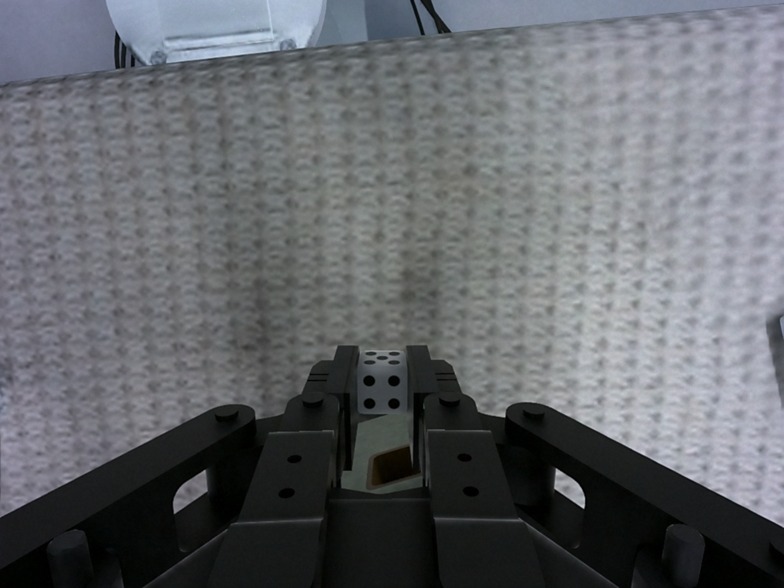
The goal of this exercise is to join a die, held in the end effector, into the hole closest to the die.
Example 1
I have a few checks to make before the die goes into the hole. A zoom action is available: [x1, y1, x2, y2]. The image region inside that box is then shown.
[330, 320, 520, 510]
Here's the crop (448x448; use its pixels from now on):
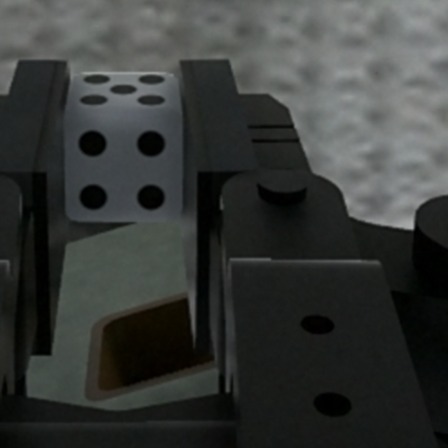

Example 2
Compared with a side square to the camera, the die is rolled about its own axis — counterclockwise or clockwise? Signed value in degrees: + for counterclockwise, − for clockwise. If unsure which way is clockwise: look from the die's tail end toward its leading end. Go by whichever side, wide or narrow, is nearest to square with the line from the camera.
-2

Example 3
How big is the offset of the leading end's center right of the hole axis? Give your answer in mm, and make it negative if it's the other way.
0.3

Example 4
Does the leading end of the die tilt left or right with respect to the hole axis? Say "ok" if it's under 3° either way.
left

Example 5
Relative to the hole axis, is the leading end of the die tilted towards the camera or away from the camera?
away
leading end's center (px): [124, 198]
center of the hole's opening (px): [167, 336]
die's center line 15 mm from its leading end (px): [123, 95]
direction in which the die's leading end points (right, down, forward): [0.00, 0.97, 0.24]
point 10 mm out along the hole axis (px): [145, 271]
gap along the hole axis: 20.9 mm
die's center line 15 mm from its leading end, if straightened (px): [89, 96]
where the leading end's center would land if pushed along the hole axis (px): [170, 336]
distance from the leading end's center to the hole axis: 0.4 mm
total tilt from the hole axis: 18°
